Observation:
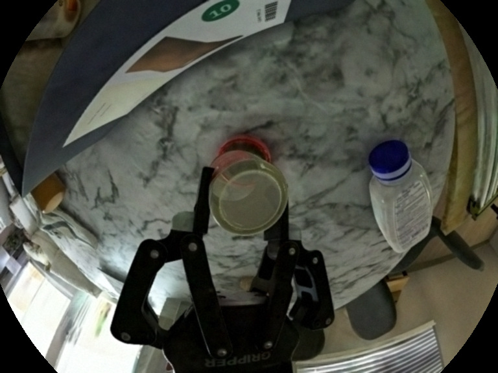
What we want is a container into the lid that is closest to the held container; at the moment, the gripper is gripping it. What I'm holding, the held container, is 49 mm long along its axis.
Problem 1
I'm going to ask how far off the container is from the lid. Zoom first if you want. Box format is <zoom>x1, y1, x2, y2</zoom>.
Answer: <zoom>150, 150, 290, 290</zoom>
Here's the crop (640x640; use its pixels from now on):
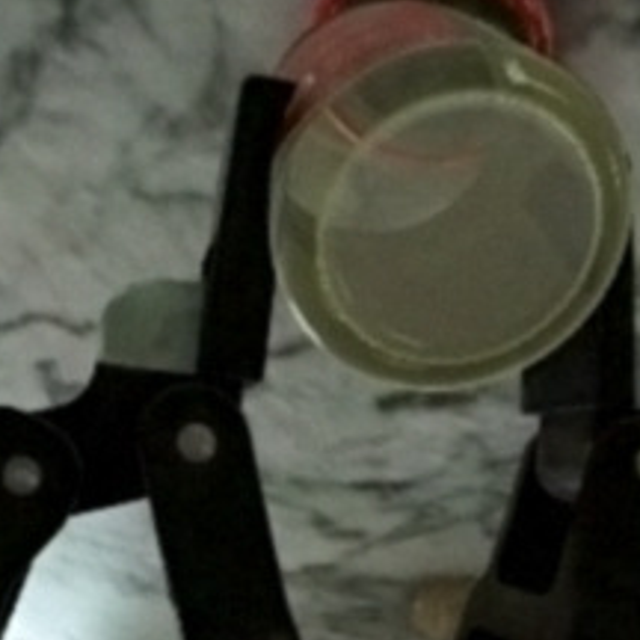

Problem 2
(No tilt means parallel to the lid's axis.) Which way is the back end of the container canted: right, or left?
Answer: It's canted right.

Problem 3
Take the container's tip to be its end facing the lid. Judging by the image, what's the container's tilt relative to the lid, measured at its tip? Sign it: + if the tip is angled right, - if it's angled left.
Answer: -16°

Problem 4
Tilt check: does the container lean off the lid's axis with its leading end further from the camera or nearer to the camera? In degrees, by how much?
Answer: 18° further

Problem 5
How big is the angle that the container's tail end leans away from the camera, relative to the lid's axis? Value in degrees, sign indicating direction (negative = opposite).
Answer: -18

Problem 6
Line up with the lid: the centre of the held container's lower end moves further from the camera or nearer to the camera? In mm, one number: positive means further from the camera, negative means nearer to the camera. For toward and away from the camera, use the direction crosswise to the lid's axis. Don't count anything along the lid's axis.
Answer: -5.3

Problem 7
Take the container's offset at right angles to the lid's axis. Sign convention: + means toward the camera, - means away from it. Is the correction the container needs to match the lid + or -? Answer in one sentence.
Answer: The correction is +.
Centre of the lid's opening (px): [426, 64]
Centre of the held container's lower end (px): [383, 120]
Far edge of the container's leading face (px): [360, 230]
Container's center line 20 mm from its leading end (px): [409, 159]
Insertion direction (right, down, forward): [0.09, -0.53, 0.84]
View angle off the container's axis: 20°
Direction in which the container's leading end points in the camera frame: [-0.27, -0.33, 0.90]
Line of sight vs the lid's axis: 26°
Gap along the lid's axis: 14.0 mm
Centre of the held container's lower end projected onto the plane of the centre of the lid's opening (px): [395, 83]
